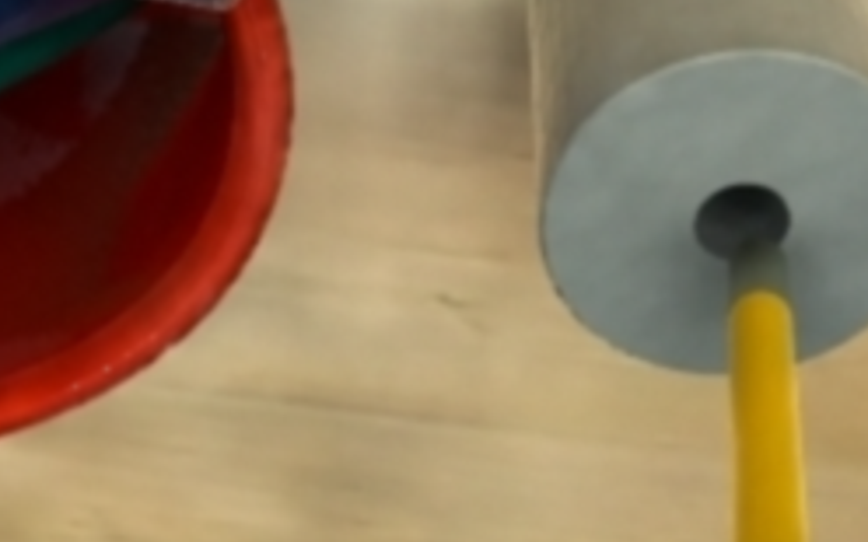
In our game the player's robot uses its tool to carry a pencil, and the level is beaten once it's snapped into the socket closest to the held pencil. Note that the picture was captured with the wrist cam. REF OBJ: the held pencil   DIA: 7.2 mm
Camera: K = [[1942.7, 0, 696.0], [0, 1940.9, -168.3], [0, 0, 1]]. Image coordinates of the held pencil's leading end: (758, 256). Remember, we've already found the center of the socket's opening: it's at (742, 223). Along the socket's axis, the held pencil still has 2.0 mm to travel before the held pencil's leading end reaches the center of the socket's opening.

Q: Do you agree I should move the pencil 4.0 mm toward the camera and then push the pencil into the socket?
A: Not yet. Tilt the pencil's tail end 4 degrees right and 12 degrees away from the camera, pivoting on its leading end. Then make that move, and slide it straight in.

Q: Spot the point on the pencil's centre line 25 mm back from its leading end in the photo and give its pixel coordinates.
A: (762, 366)

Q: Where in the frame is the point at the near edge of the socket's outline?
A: (734, 184)

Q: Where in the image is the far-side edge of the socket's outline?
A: (749, 260)

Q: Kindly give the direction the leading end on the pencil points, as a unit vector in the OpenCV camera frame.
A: [0.01, -0.27, 0.96]

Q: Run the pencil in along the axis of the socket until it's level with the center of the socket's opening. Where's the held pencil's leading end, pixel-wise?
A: (755, 246)

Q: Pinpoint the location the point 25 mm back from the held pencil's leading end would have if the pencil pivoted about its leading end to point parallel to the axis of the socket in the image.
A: (787, 402)

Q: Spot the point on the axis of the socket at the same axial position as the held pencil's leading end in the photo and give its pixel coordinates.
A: (744, 233)

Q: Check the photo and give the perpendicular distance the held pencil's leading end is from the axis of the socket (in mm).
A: 4.1
